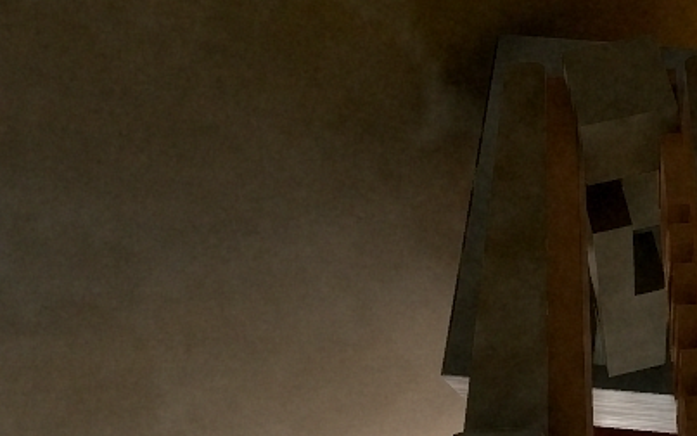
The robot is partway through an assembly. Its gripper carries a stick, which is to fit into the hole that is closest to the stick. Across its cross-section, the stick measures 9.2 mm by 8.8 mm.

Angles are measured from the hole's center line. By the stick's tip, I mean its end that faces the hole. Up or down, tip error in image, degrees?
Down 7°

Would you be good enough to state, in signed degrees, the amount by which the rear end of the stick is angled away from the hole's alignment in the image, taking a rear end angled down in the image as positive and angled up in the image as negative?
-7°

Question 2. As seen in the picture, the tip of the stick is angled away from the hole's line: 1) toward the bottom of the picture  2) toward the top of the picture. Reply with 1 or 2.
1

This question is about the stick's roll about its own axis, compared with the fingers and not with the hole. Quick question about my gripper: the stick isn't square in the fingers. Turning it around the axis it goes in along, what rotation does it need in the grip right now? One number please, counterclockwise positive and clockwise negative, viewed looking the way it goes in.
-11°

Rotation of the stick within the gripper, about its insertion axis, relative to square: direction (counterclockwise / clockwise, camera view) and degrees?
counterclockwise, 11°

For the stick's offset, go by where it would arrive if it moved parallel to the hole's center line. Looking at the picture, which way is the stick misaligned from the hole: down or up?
Down

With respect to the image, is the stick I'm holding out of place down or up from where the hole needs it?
down

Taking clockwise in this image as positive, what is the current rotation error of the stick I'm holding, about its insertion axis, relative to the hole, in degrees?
-19°
